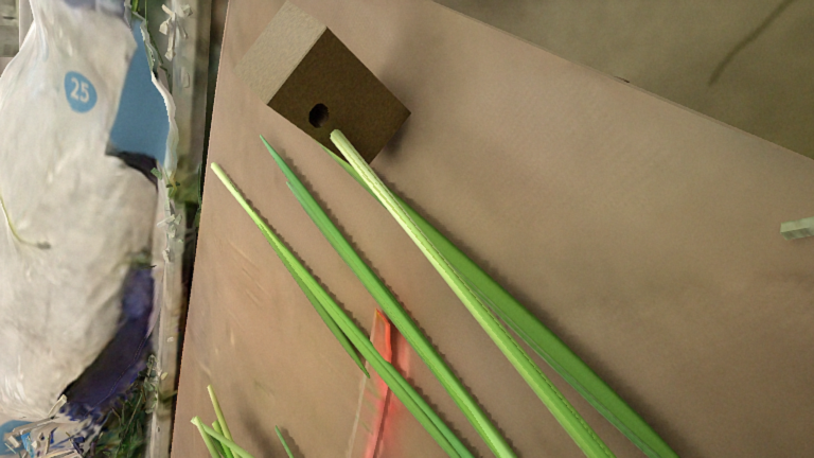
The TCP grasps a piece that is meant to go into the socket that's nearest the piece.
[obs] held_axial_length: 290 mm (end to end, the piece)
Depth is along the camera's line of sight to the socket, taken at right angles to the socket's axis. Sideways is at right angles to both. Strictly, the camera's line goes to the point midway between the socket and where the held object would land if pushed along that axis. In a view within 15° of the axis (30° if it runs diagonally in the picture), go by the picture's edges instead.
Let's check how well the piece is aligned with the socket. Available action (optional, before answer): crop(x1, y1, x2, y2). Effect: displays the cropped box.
crop(310, 90, 430, 210)
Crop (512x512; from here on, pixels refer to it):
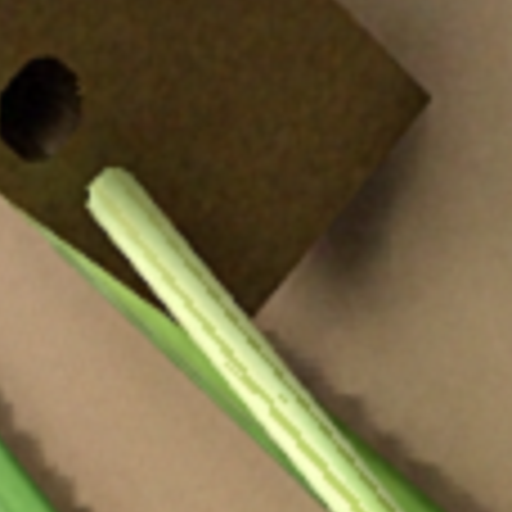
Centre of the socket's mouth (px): (40, 109)
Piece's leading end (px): (106, 188)
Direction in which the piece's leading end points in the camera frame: [-0.49, -0.60, 0.63]
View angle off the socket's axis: 37°
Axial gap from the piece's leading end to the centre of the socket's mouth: 1.0 mm
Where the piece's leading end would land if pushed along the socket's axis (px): (100, 182)
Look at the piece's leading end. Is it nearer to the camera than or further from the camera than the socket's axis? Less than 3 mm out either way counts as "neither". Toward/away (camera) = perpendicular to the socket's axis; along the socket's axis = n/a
Further
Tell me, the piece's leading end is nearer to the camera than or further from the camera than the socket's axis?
Further
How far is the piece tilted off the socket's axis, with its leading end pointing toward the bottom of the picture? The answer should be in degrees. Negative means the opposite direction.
-5
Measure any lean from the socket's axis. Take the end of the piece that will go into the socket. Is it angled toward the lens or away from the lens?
Away from the lens
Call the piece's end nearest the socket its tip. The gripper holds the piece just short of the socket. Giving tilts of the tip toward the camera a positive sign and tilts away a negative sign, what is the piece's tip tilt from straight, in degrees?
-3°
